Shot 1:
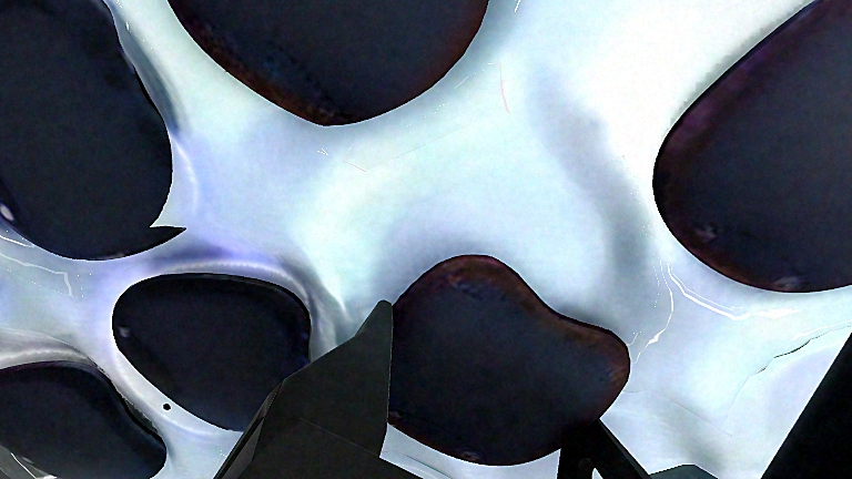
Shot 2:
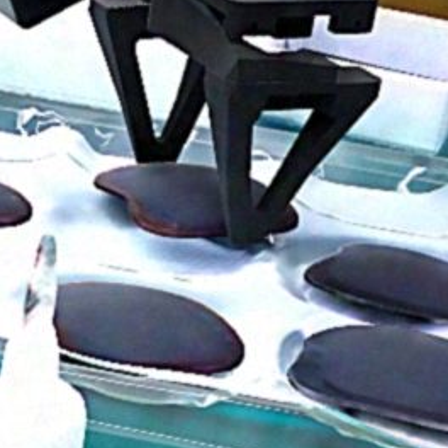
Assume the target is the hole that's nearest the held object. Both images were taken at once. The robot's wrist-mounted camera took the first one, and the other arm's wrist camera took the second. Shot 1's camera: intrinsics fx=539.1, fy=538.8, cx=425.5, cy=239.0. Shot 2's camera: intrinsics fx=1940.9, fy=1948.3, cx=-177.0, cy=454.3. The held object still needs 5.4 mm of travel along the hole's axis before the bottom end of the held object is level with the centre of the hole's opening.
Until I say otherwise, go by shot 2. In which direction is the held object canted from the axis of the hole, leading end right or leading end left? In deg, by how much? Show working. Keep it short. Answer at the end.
Leading end at (193,204)
10 mm back along its center line: (198,181)
If it were straight, that would be at (198,181)
The difference has a component of 0.5 px left
At about 2.45 px/mm, that's 0.5 / 2.45 = 0.2 mm
Its tail end leans asin(0.2 / 10) = 1° that way, so its leading end points right
So: Right, 1°

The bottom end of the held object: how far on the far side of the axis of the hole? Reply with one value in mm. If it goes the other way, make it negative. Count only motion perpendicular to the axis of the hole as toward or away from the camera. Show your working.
Shot 2: leading end at (193,204), hole at (159,230)
Shot 1: leading end at (485,369), hole at (491,293)
Let g be the gap along the axis, d the offset away from shot 2's camera, and s the offset to the right in shot 2
s ≈ 11.7 mm
In shot 2 it looks 13.0 mm out along the axis: 0.94 g + 0.34 d = 13.0
In shot 1 it looks 24.1 mm out along the axis: 0.61 g + 0.72 d + 0.33 s = 24.1
Solving: g = 5.3 mm, d = 23.6 mm
So: 23.6

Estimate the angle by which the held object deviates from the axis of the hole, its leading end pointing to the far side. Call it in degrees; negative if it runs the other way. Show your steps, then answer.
If it were straight, the held object would be seen about 71° from end-on
It's seen about 70° from end-on
Its tail end leans 71 - 70 = 1° to the near side, so its leading end points to the far side
So: 1
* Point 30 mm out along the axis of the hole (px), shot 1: (489,365)
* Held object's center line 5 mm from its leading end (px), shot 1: (485,380)
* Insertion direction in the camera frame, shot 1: [0.12, -0.52, 0.84]
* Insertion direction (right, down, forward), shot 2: [-0.11, 0.88, 0.46]
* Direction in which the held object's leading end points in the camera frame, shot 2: [-0.08, 0.87, 0.48]
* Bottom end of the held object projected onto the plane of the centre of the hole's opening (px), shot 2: (191,216)
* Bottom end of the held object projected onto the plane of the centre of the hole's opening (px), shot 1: (486,357)
